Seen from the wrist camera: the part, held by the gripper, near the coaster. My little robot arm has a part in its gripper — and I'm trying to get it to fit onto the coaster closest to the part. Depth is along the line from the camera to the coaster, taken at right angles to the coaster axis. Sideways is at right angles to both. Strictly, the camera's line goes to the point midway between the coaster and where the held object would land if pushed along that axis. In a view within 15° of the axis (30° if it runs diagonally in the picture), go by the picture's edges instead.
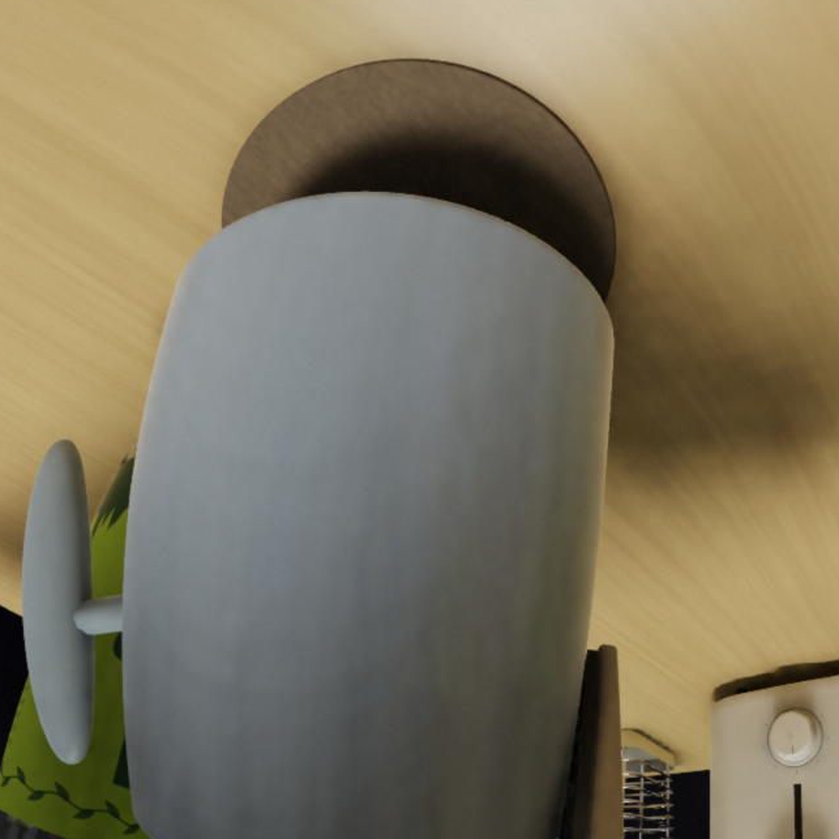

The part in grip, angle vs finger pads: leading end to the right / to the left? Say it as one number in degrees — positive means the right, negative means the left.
-3
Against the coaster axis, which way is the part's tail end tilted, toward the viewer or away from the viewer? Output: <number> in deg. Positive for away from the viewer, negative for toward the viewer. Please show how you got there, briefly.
If it were straight, the part would be seen about 40° from end-on
It's seen about 60° from end-on
Its tail end leans 60 - 40 = 20° away from the viewer, so its leading end points toward the viewer
Answer: +20
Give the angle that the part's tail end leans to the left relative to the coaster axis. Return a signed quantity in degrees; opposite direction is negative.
-13
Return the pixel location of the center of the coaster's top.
(405, 257)
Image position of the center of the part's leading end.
(390, 339)
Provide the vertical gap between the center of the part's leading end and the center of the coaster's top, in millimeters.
33.4
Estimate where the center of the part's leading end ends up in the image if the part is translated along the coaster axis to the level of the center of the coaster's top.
(426, 263)
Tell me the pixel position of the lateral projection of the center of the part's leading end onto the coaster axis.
(365, 331)
